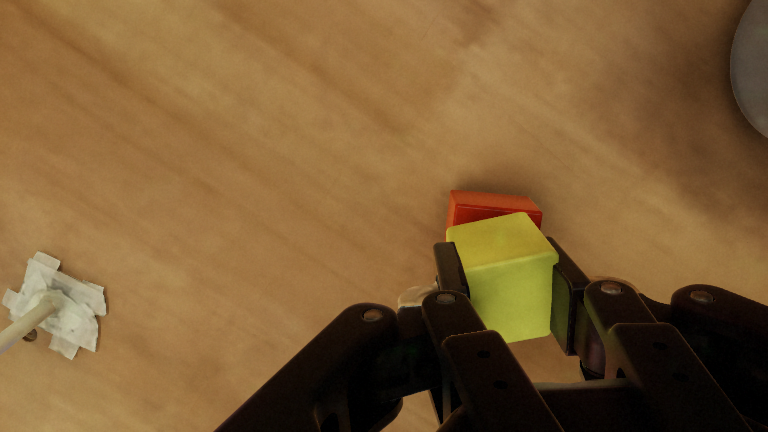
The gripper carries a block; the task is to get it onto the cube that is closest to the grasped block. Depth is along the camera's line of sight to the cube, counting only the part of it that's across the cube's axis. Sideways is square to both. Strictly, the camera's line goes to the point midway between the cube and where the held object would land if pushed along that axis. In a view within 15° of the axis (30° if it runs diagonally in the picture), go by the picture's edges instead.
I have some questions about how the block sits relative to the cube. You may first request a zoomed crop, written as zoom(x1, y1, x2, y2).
zoom(390, 150, 610, 370)
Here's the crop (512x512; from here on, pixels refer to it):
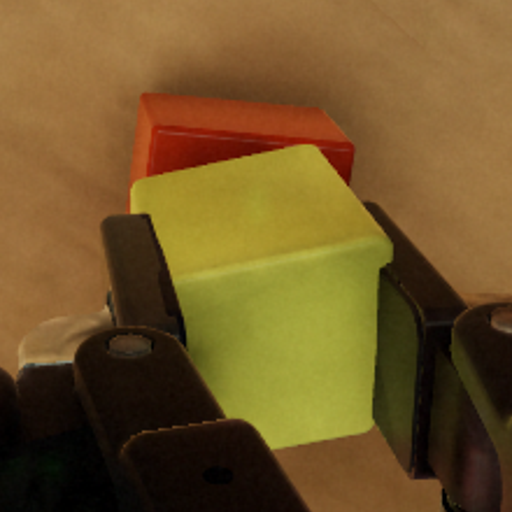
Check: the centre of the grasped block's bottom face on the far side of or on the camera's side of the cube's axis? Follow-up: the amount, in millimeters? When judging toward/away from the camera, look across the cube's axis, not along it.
3 mm to the camera's side
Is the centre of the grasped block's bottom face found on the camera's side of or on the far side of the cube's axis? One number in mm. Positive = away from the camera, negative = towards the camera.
-3
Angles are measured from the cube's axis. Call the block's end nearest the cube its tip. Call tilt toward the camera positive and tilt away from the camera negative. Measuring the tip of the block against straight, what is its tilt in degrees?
+8°
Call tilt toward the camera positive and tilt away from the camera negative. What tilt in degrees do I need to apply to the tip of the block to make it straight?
-8°
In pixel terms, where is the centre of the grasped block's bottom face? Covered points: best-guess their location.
(221, 244)
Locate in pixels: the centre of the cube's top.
(241, 231)
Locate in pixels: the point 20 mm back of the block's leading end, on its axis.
(249, 306)
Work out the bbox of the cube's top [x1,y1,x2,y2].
[129, 125, 358, 333]
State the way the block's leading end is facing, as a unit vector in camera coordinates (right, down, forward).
[0.00, -0.35, 0.94]
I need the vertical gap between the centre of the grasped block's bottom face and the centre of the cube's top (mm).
10
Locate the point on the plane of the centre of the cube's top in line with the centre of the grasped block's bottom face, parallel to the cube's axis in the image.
(213, 225)
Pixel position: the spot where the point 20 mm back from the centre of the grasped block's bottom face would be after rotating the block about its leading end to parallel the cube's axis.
(241, 290)
